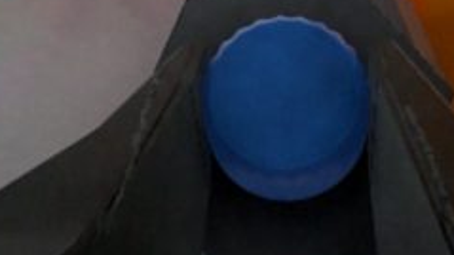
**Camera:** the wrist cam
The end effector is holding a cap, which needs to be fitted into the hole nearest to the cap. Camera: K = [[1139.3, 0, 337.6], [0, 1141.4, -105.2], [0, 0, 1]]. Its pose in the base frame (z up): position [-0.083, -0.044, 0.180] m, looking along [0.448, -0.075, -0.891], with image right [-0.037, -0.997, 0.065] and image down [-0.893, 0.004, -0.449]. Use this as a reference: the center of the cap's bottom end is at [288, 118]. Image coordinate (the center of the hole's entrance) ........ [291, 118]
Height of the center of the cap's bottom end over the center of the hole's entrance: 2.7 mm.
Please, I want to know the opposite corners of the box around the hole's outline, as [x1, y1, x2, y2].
[208, 40, 373, 201]
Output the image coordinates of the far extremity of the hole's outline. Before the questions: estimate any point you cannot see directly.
[298, 40]
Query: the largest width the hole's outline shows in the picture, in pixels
165 px
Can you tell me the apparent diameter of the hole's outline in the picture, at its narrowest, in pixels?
161 px
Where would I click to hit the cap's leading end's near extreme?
[280, 200]
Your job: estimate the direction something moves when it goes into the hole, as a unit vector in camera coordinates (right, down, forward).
[-0.06, 0.45, 0.89]
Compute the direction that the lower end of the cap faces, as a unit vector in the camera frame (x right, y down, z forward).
[-0.01, 0.43, 0.90]
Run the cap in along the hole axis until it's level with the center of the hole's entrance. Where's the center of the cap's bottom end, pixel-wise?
[287, 124]
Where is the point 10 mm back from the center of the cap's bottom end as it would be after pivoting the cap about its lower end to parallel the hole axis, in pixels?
[290, 96]
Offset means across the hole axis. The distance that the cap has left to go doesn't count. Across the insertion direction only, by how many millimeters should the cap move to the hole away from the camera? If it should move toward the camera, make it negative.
+1 mm
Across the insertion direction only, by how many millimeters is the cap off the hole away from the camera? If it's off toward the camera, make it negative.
-1 mm
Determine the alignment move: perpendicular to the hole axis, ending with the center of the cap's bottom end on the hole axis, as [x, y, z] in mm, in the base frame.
[0.8, -0.5, 0.0]
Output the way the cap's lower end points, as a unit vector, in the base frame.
[0.02, -0.06, -1.00]
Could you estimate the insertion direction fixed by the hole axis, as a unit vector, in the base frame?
[0.00, 0.00, -1.00]
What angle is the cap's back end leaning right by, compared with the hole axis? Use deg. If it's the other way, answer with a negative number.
-3.2
